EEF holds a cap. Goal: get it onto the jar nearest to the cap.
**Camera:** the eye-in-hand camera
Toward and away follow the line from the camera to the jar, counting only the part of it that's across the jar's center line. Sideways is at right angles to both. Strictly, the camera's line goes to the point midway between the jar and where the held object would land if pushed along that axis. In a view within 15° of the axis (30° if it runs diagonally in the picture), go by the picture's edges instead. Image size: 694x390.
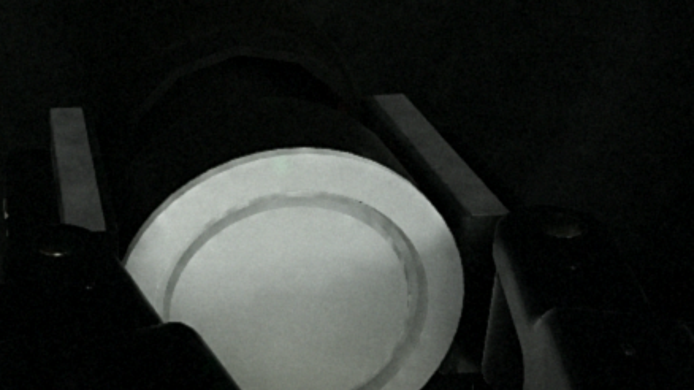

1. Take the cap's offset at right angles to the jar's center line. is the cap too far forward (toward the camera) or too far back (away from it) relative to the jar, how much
too far back, 3 mm
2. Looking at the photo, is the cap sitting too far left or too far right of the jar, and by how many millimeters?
Too far left, 3 mm
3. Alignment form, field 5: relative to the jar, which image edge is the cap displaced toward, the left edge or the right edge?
Left edge
